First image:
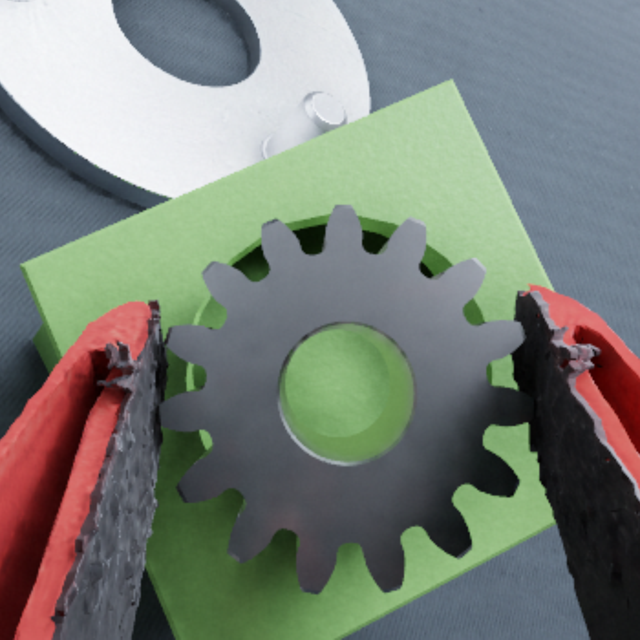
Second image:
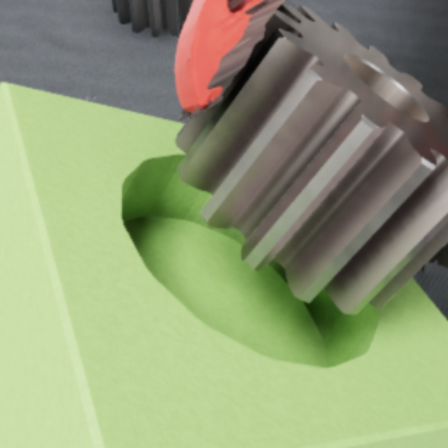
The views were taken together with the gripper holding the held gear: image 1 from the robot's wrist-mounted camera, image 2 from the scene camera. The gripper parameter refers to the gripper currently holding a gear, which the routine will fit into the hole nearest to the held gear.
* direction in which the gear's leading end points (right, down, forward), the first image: [-0.02, 0.19, 0.98]
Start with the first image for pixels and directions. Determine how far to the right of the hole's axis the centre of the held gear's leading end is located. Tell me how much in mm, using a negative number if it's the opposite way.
-1.6
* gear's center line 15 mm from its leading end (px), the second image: (342, 139)
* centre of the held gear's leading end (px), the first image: (337, 382)
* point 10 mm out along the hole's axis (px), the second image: (285, 198)
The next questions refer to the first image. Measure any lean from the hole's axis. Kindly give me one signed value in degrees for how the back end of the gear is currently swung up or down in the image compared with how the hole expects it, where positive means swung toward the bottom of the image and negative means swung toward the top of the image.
-3°
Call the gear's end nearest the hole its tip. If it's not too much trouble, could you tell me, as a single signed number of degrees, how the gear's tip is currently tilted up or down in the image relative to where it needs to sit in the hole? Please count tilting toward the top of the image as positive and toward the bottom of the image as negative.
-3°
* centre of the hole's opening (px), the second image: (255, 244)
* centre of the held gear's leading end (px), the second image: (286, 206)
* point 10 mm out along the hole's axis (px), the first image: (351, 371)
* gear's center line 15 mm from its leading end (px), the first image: (342, 387)
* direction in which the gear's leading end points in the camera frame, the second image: [-0.56, 0.74, 0.37]
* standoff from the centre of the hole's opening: 7.7 mm
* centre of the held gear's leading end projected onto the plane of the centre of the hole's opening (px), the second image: (262, 241)
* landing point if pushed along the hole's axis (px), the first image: (331, 378)
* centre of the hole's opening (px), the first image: (341, 366)
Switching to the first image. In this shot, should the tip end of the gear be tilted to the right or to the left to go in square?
It should be tilted to the left.
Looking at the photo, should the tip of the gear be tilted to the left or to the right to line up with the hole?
To the left.
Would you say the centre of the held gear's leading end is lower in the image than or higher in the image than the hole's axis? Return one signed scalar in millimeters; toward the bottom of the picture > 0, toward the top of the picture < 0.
1.8
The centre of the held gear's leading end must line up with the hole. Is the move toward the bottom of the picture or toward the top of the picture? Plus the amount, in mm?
1.8 mm up
